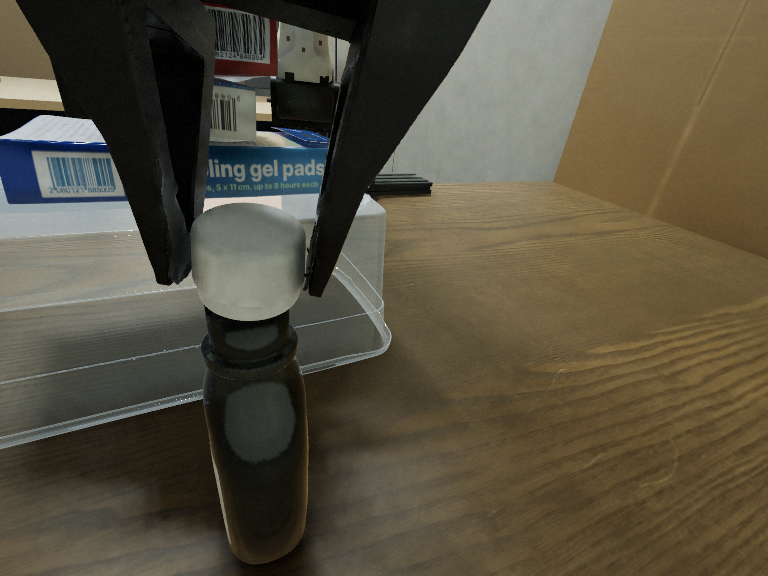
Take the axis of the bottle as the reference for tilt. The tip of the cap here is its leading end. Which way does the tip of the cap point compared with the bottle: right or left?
Left
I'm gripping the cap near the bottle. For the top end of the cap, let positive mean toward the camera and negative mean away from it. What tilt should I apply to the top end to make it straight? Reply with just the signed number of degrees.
-10
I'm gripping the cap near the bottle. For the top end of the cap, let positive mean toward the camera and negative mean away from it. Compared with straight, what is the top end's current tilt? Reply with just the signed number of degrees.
10
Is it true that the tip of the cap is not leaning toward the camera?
Yes
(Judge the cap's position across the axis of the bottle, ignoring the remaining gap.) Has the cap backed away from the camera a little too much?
Yes
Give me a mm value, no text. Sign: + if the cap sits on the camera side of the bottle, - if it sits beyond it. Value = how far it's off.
-1
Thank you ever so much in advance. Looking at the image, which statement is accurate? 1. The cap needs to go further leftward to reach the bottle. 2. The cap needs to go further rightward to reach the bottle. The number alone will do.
1
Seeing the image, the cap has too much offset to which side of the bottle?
The right
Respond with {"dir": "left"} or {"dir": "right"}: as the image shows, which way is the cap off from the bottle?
{"dir": "right"}
